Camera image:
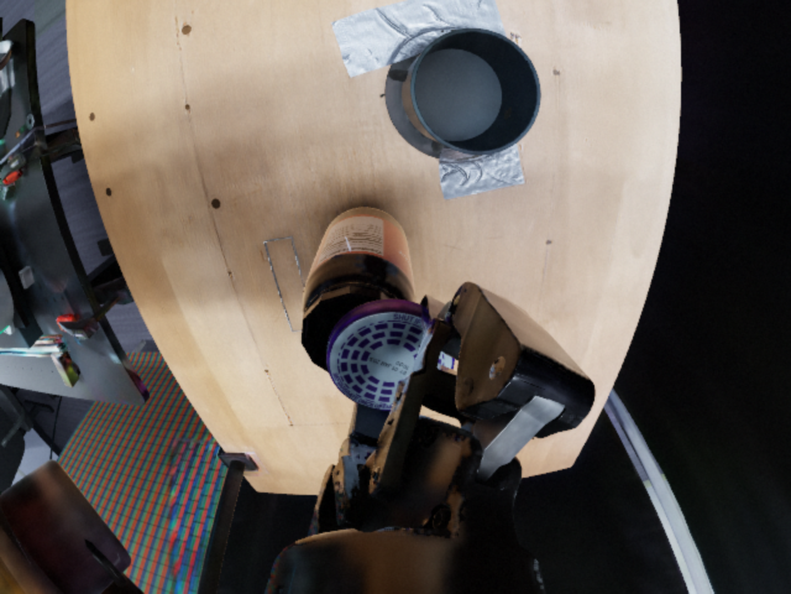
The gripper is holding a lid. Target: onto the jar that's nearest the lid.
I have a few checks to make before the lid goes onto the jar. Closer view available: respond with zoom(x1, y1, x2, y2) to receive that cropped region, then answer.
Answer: zoom(220, 150, 550, 480)
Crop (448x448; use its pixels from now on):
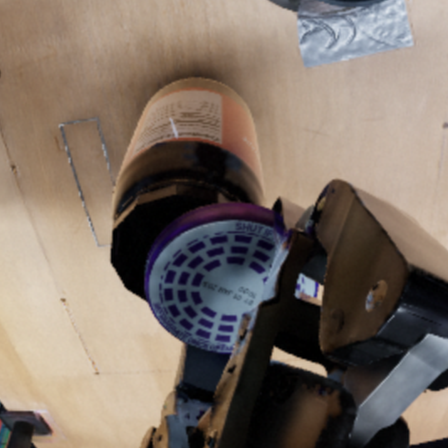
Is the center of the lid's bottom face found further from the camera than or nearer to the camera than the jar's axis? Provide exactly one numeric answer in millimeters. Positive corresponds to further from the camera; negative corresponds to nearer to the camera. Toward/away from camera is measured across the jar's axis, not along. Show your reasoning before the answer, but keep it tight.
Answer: Leading end at [231, 278], jar at [183, 260]
Gap along the axis ≈ 6.6 mm
Pushed straight on, it lands at [231, 267]
Its miss has a component of 5.5 px further from the camera
Scale that way ≈ 1.93 px/mm
Offset = 5.5 / 1.93 = 2.8 mm
Answer: 2.8
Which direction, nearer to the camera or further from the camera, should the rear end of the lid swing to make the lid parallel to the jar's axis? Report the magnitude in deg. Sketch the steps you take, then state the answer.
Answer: Leading end at [231, 278]
10 mm back along its center line: [232, 294]
If it were straight, that would be at [232, 296]
The difference has a component of 1.9 px nearer to the camera
At about 1.94 px/mm, that's 1.9 / 1.94 = 1.0 mm
Its rear end leans asin(1.0 / 10) = 6° that way, so its leading end points further from the camera
Answer: Further, 6°
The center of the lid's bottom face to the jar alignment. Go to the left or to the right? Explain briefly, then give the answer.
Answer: Leading end at [231, 278], jar at [183, 260]
Gap along the axis ≈ 6.6 mm
Pushed straight on, it lands at [231, 267]
Its miss has a component of 47.7 px to the right
Scale that way ≈ 2.52 px/mm
Offset = 47.7 / 2.52 = 18.9 mm
Answer: Left
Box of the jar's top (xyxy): [110, 194, 260, 313]
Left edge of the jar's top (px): [108, 256]
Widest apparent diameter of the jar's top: 151 px
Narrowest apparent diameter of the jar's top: 116 px
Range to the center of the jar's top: 18.5 cm
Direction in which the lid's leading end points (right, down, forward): [-0.04, -0.44, 0.90]
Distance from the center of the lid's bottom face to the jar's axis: 19.2 mm
